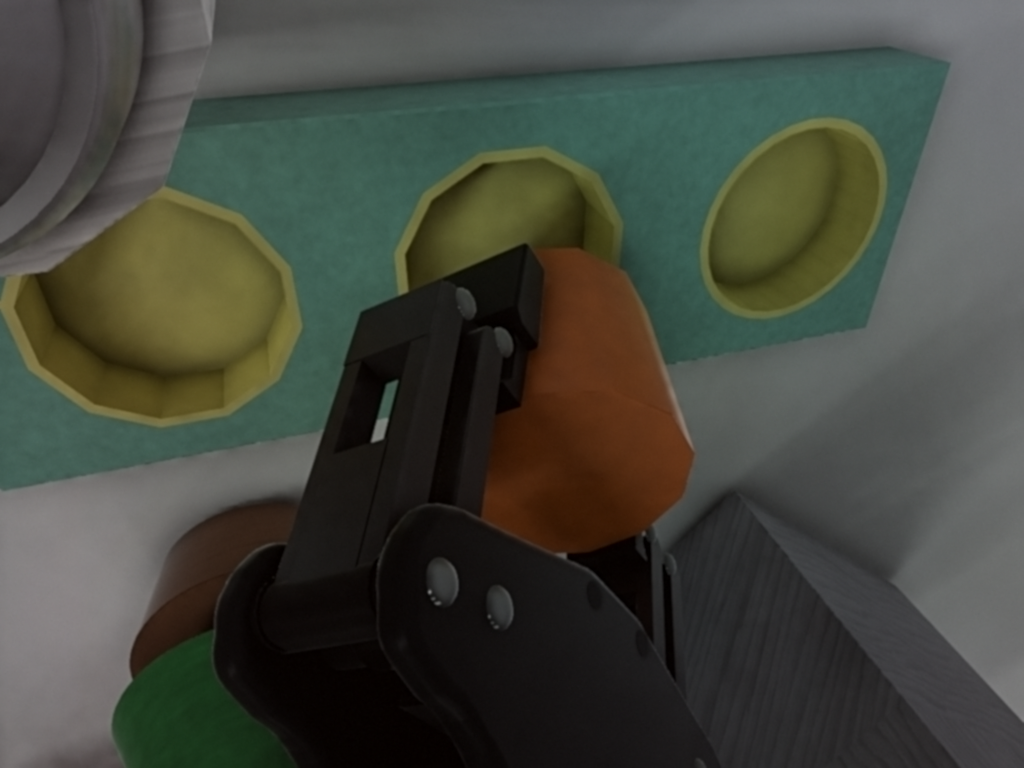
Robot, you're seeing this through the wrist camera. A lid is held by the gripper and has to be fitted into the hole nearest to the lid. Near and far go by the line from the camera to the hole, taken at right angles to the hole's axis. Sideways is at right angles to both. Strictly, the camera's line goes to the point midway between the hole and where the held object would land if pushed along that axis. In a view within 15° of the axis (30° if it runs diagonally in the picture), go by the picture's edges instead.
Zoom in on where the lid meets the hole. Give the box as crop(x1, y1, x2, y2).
crop(220, 0, 820, 600)
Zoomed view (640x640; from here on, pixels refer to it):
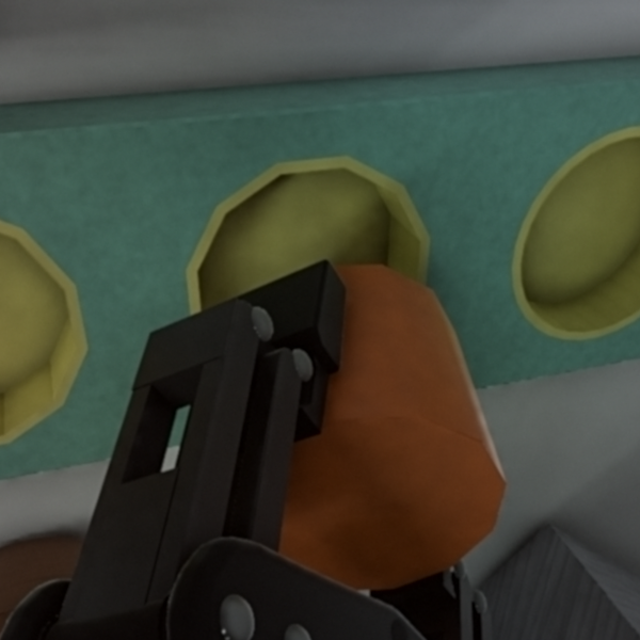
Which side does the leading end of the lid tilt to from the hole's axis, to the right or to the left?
right
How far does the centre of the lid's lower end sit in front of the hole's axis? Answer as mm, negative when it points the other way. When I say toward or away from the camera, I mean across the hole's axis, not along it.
-10.5
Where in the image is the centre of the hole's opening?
x=313, y=284
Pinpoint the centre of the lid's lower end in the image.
x=345, y=356
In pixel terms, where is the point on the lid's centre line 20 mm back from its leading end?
x=356, y=427
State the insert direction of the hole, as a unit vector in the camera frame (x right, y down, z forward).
[-0.30, -0.55, 0.78]
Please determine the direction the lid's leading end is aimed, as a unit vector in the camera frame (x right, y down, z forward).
[-0.07, -0.68, 0.73]
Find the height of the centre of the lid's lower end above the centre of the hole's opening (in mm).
11.8
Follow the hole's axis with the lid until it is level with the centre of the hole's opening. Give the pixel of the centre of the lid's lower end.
x=325, y=328
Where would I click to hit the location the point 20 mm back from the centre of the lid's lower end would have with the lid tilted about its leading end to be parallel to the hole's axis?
x=383, y=413
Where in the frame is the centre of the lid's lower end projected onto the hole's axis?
x=332, y=311
